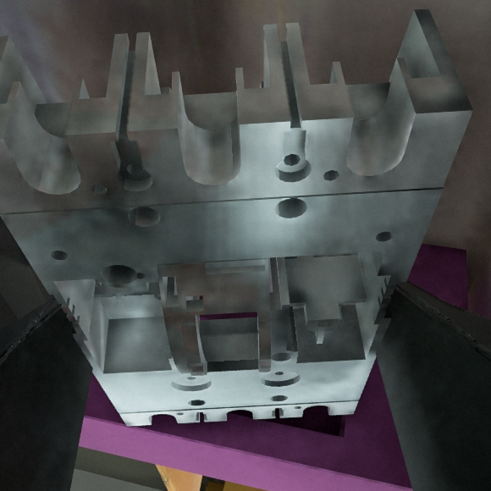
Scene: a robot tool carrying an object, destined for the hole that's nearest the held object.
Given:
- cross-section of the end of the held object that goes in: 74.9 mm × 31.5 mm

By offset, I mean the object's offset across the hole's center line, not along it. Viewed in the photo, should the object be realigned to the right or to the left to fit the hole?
Right
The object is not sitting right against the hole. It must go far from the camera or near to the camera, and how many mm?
Far from the camera, by 4.5 mm.
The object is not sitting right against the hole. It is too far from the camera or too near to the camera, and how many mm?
Too near to the camera, by 4.5 mm.
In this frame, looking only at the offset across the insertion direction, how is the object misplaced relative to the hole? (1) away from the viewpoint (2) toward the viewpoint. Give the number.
2
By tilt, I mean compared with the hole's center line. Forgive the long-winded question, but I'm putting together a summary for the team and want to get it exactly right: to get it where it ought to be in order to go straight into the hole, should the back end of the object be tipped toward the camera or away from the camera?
Away
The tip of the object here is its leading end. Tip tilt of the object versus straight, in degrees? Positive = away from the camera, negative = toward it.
+4°
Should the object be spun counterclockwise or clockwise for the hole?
Clockwise
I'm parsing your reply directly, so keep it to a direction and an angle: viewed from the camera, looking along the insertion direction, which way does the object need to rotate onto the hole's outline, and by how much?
clockwise 16°
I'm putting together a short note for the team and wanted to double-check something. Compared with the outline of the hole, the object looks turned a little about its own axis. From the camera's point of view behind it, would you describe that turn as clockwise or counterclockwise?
Counterclockwise
